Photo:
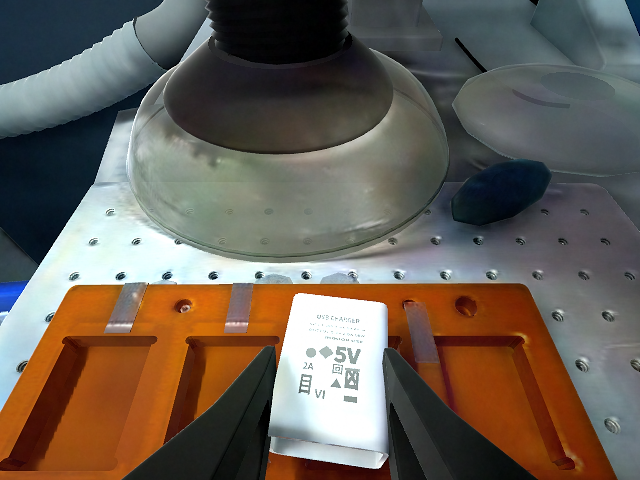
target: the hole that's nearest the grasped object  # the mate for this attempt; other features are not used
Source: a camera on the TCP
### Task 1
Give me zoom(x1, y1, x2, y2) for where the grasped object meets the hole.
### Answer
zoom(190, 180, 490, 480)
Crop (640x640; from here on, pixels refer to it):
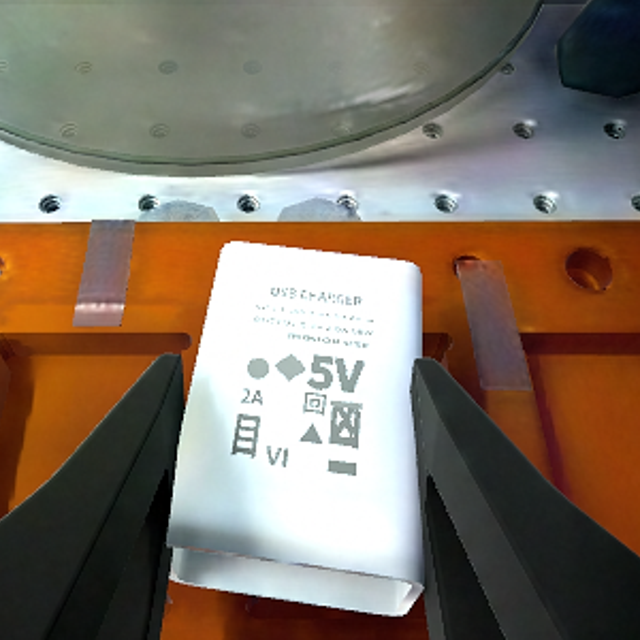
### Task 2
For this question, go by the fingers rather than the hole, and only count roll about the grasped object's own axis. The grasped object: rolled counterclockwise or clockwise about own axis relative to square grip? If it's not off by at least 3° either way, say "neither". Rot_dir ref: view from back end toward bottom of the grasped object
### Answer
Clockwise
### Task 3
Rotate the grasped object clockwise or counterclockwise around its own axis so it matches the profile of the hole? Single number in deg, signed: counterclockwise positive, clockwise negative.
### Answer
8
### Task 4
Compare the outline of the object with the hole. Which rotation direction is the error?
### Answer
Clockwise
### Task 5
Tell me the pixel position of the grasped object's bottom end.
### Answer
[301, 439]
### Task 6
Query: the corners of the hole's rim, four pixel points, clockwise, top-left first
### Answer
[252, 331], [450, 331], [498, 620], [245, 621]
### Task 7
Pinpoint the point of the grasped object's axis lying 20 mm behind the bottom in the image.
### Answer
[306, 391]
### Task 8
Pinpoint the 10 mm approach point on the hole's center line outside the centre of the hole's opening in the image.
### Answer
[365, 438]
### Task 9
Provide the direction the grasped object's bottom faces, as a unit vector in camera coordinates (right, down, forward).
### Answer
[-0.01, 0.66, 0.75]
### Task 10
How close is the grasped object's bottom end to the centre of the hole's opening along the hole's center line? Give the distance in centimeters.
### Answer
0.8 cm
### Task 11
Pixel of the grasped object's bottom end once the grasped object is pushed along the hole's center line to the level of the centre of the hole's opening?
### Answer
[300, 456]
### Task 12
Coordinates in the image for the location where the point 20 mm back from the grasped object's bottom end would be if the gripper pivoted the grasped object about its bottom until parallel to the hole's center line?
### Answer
[305, 392]
